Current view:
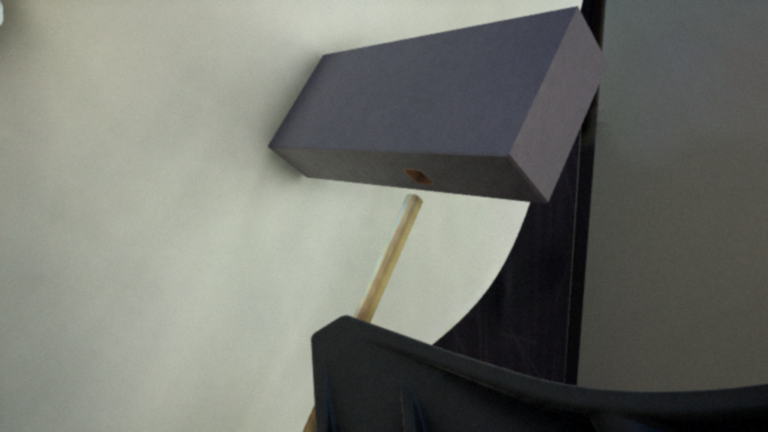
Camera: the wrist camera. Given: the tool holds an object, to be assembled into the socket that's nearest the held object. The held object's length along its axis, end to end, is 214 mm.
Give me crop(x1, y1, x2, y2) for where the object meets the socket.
crop(360, 130, 490, 260)
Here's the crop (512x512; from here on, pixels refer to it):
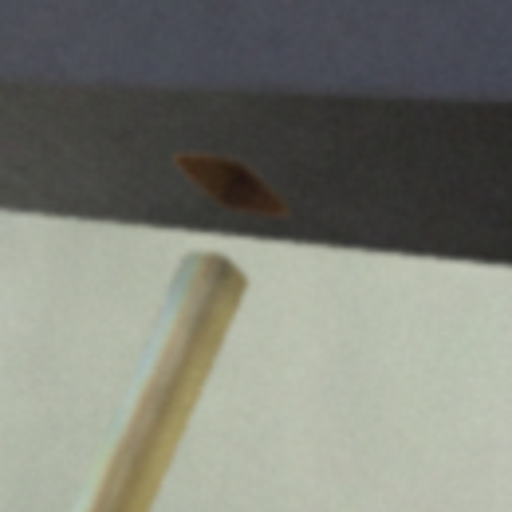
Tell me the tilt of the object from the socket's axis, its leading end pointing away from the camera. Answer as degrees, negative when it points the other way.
4
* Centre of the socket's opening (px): (231,185)
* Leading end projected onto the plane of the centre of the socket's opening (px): (249,203)
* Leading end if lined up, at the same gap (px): (198,248)
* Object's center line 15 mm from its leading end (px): (140,443)
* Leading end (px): (217,266)
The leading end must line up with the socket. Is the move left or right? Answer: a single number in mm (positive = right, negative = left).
-1.8
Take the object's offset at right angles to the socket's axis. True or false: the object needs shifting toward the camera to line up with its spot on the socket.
True
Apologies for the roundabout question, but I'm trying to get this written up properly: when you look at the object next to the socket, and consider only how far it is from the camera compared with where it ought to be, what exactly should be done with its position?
Move it closer to the camera
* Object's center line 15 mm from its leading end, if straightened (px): (128,441)
